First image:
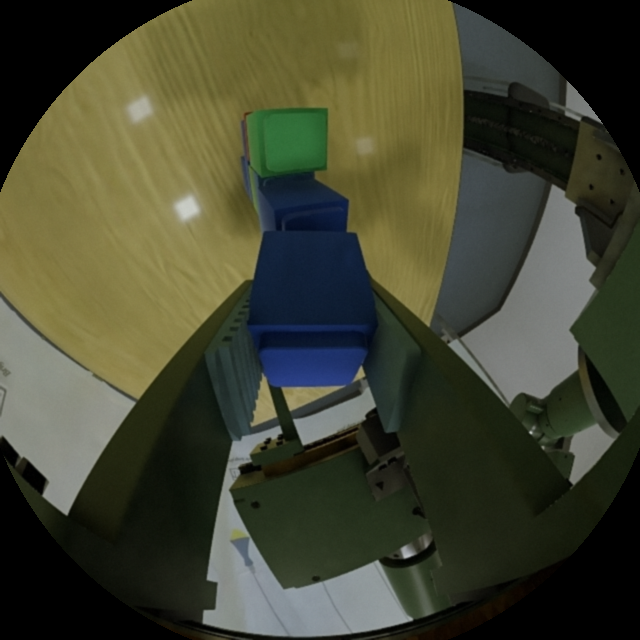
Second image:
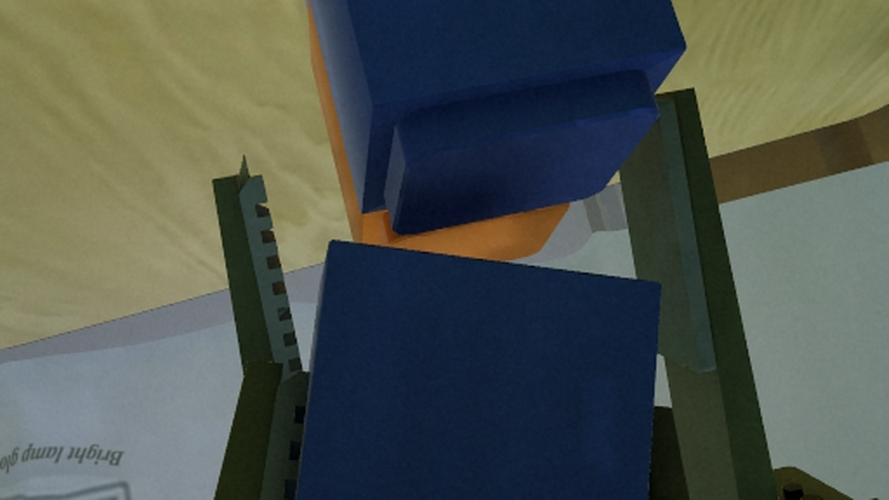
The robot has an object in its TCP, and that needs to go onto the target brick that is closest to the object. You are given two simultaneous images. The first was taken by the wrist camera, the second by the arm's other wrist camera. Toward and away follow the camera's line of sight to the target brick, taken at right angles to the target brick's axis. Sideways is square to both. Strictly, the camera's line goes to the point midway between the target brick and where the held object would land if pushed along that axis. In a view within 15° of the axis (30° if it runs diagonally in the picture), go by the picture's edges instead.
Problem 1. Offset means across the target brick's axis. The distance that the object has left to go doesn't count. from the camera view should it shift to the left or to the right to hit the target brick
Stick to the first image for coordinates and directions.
to the right

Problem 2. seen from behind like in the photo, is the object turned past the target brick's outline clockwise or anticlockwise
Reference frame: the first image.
clockwise

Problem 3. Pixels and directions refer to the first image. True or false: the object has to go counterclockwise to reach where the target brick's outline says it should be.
True.

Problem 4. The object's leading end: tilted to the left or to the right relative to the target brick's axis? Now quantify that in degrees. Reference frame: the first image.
20° right

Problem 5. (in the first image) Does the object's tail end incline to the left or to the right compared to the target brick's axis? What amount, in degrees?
20° left

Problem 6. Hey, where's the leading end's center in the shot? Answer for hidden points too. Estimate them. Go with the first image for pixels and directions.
x=309, y=265

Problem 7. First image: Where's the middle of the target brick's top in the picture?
x=317, y=243

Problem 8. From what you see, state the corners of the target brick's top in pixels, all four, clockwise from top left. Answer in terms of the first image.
x=283, y=218, x=349, y=209, x=344, y=263, x=288, y=276

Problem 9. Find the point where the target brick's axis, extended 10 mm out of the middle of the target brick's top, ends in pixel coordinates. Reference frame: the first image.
x=327, y=254

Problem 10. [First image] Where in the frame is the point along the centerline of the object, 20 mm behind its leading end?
x=310, y=305

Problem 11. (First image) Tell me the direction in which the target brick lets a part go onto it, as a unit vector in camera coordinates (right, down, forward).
[-0.38, -0.69, 0.62]

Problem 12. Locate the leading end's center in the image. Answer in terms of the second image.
x=470, y=283

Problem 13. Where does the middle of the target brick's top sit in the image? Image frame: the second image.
x=517, y=179

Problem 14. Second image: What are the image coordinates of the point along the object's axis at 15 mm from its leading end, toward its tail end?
x=456, y=422

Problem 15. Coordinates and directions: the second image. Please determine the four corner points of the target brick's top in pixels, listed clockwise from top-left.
x=407, y=156, x=672, y=105, x=600, y=197, x=389, y=241

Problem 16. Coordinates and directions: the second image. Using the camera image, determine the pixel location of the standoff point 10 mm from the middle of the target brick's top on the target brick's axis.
x=541, y=265

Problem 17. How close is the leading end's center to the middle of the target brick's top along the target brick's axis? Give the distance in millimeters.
10 mm

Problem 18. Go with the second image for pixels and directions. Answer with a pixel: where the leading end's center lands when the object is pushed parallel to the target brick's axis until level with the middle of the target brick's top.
x=448, y=202

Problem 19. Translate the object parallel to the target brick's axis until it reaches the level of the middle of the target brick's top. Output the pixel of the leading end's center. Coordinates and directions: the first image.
x=301, y=253
